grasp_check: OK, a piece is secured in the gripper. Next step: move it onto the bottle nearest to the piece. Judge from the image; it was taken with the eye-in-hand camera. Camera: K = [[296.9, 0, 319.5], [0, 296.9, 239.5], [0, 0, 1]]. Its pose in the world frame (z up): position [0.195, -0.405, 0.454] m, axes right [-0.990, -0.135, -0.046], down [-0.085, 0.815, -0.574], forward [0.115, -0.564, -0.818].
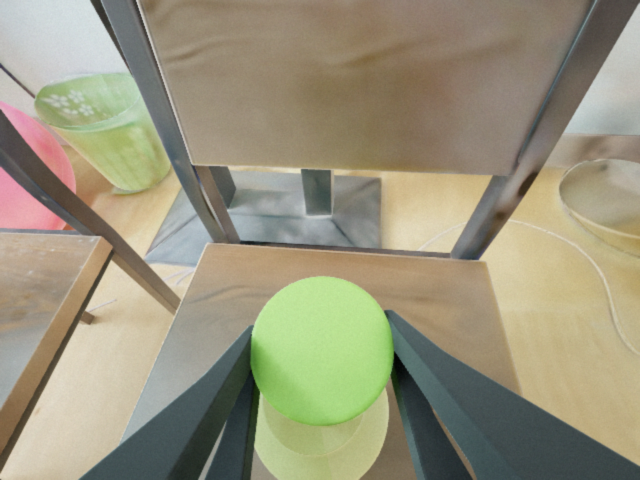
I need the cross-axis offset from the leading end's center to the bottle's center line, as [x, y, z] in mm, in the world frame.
[2.9, 11.9, 0.0]

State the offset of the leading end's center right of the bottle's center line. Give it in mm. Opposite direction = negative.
4.5

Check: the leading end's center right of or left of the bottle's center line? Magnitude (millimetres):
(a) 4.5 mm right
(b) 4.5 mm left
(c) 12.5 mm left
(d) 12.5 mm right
a

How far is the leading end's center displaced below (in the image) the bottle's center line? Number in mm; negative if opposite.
-11.4

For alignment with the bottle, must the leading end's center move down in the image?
Yes

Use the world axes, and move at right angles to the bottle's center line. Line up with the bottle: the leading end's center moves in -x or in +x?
+x

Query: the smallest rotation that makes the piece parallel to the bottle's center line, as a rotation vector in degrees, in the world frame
[2, -1, 0]

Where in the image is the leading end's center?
(323, 355)

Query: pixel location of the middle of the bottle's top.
(313, 390)

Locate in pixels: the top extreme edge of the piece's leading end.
(323, 297)

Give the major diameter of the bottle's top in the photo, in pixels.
119 px

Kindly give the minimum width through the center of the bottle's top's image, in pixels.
106 px

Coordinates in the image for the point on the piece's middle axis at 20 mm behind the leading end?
(320, 342)

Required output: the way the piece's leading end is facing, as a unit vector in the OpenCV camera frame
[0.06, 0.55, 0.83]

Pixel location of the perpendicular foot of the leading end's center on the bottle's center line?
(312, 387)

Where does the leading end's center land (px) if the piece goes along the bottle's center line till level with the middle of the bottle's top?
(324, 359)

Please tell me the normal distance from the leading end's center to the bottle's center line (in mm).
12.3 mm
